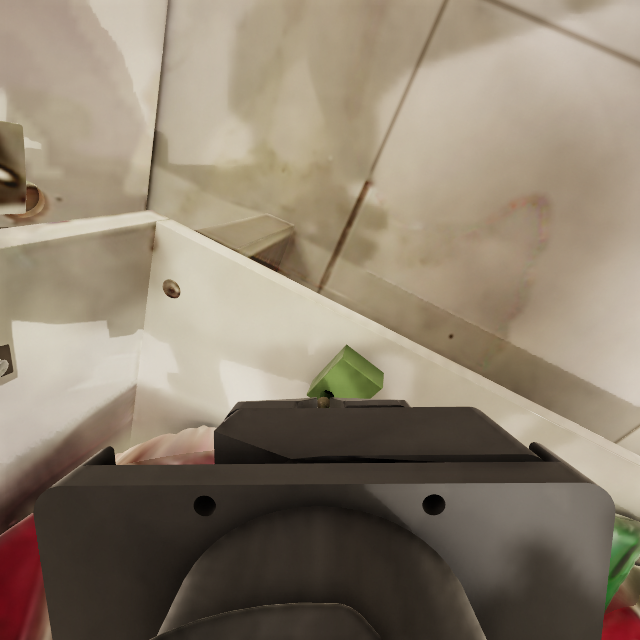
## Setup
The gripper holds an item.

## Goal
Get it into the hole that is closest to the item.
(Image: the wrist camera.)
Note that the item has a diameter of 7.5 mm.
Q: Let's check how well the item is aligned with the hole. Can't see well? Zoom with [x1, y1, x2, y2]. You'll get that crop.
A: [280, 330, 380, 430]
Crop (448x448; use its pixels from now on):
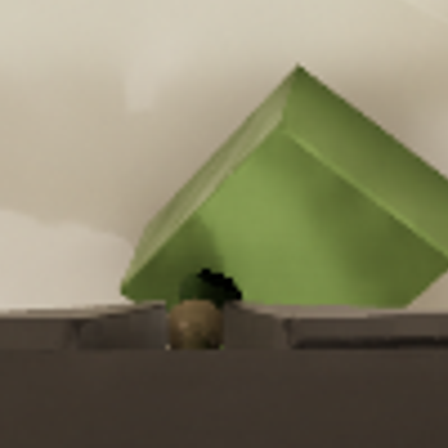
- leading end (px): (195, 327)
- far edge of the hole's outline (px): (202, 322)
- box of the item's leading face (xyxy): [164, 298, 226, 356]
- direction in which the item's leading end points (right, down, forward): [0.01, -0.17, 0.99]
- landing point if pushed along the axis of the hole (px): (206, 296)
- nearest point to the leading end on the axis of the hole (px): (200, 329)

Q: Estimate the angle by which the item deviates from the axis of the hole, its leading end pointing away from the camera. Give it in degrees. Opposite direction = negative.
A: +17.8
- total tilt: 19.6 degrees
